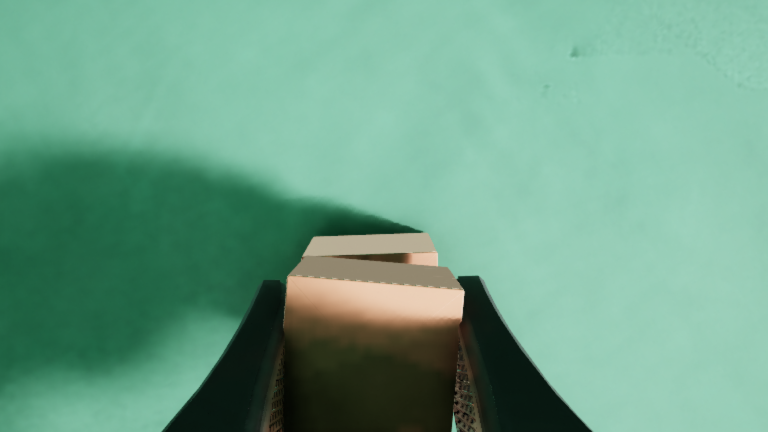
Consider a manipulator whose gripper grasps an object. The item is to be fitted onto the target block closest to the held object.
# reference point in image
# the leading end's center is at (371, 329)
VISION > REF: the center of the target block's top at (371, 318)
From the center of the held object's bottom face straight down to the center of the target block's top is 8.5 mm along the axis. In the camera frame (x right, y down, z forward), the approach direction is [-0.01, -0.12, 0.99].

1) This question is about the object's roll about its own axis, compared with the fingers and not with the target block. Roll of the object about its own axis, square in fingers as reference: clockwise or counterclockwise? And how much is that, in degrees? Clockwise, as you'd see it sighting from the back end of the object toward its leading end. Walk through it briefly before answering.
Across its leading end, its midline runs from (300, 323) to (442, 335)
Square in the fingers, that would run from (299, 330) to (442, 327)
So it's rolled about 6° clockwise
Final answer: Clockwise, 6°

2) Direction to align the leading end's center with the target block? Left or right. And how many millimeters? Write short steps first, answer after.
Leading end at (371, 329), target block at (371, 318)
Gap along the axis ≈ 8.5 mm
Pushed straight on, it lands at (371, 318)
Its miss has a component of 0.2 px left
Scale that way ≈ 4.42 px/mm
Offset = 0.2 / 4.42 = 0.0 mm
Final answer: 0.0 mm

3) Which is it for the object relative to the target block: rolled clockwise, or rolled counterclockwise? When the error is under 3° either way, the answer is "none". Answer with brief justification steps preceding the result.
Across its leading end, its midline runs from (300, 323) to (442, 335)
Matched to the target block, that would run from (299, 331) to (442, 326)
So it's rolled about 7° clockwise
Final answer: Clockwise

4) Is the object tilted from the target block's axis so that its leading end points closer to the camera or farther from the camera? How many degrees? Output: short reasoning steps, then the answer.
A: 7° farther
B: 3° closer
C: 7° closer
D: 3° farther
If it were straight, the object would be seen about 16° from end-on
It's seen about 13° from end-on
Its back end leans 16 - 13 = 3° closer to the camera, so its leading end points farther from the camera
Final answer: D

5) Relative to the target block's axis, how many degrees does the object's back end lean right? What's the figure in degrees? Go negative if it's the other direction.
0
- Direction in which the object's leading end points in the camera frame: [0.00, -0.06, 1.00]
